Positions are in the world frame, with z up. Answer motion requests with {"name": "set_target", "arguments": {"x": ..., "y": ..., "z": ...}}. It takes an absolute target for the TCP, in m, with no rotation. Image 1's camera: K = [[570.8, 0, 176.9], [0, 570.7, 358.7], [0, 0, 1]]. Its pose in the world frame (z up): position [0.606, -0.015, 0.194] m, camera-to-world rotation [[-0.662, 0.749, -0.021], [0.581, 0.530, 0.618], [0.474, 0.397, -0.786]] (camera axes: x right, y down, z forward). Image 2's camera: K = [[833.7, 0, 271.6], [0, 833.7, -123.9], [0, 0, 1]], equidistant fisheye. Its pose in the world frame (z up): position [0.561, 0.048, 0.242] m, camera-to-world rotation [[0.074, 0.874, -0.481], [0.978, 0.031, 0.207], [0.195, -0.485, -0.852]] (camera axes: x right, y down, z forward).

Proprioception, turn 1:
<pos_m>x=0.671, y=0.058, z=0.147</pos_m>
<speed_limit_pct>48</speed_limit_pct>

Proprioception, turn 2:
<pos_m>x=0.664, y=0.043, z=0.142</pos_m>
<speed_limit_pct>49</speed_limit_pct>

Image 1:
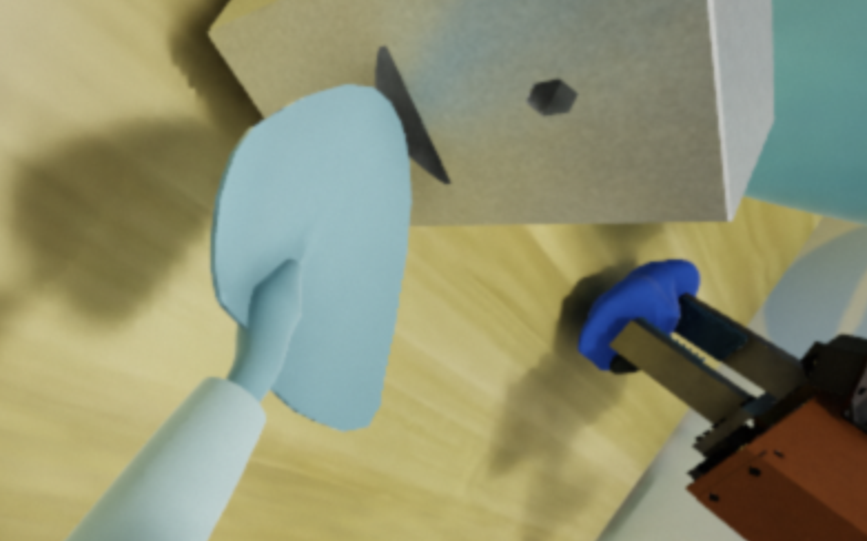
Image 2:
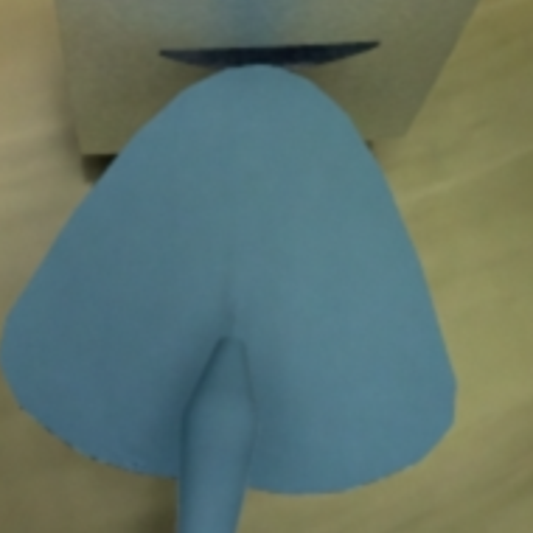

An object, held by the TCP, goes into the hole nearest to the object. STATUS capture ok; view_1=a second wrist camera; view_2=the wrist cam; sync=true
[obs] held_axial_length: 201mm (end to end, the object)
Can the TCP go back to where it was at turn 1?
{"name": "set_target", "arguments": {"x": 0.671, "y": 0.058, "z": 0.147}}

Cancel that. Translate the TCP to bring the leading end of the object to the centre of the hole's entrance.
{"name": "set_target", "arguments": {"x": 0.662, "y": 0.043, "z": 0.142}}
